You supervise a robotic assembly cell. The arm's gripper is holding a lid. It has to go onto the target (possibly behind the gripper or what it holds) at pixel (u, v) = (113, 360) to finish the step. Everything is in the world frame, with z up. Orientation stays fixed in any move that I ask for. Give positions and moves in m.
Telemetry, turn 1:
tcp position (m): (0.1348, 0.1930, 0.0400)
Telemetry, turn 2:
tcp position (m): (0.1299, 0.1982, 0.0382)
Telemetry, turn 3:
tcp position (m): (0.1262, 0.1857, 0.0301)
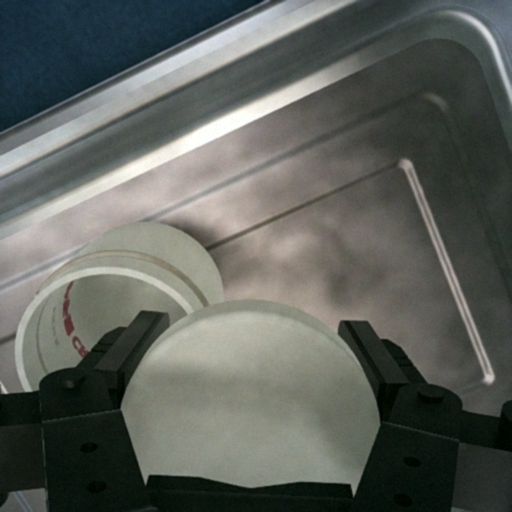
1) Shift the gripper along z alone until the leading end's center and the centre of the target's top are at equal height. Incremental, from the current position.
(0.0000, 0.0000, -0.0096)
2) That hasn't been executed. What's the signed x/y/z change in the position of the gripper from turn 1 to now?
(-0.0086, -0.0073, -0.0099)
